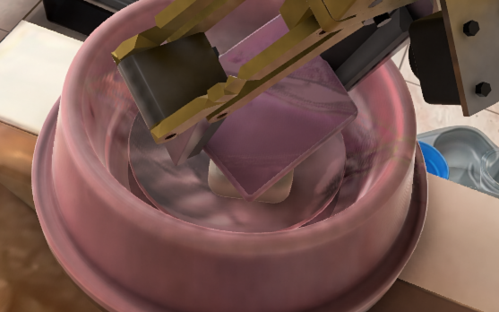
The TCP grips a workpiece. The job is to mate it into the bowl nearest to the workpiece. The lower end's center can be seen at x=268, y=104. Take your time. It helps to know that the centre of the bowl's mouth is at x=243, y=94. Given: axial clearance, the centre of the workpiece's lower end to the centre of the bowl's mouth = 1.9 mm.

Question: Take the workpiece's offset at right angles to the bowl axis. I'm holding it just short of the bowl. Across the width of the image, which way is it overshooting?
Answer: To the right.
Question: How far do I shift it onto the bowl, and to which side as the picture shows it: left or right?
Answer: 11.8 mm to the left
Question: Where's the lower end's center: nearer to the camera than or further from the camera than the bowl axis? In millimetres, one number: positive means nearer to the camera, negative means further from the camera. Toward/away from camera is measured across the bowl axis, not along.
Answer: 5.7
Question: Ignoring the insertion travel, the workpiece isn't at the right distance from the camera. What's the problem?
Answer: It's too close to the camera.
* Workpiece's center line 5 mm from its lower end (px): x=269, y=96
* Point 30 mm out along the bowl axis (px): x=249, y=46
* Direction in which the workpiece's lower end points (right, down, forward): [-0.13, 0.57, 0.82]
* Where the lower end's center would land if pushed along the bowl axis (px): x=267, y=106
